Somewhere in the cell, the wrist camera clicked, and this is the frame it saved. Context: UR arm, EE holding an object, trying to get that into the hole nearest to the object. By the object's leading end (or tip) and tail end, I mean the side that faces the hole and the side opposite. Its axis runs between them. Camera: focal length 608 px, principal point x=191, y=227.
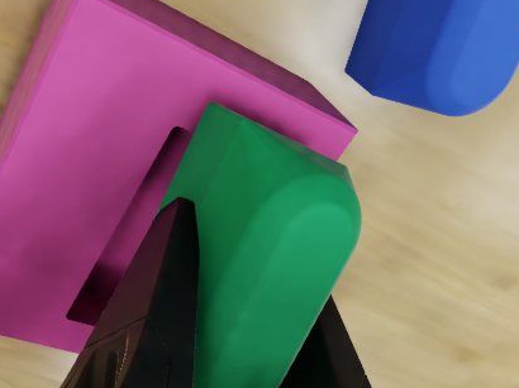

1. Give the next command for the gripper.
Swing the object's tail end 12° to the left and 8° further from the camera, pivoting on its leading end. Shift the object 9.9 mm to the left and 6.6 mm further from the camera. Then guide it straight in.
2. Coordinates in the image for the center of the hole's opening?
x=169, y=248
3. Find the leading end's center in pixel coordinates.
x=205, y=238
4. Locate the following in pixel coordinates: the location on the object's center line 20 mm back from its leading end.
x=238, y=271
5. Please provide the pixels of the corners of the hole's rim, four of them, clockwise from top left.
x=174, y=124, x=283, y=173, x=166, y=345, x=64, y=318
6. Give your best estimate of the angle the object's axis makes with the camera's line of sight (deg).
33
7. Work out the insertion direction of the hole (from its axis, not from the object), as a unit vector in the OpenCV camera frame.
[-0.21, -0.55, 0.81]
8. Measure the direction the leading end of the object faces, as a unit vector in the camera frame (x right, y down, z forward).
[-0.36, -0.37, 0.86]
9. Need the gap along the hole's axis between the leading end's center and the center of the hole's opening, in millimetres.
9.5
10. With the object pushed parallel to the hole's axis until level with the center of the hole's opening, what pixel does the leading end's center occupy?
x=197, y=218
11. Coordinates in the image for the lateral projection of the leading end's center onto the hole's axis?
x=176, y=269
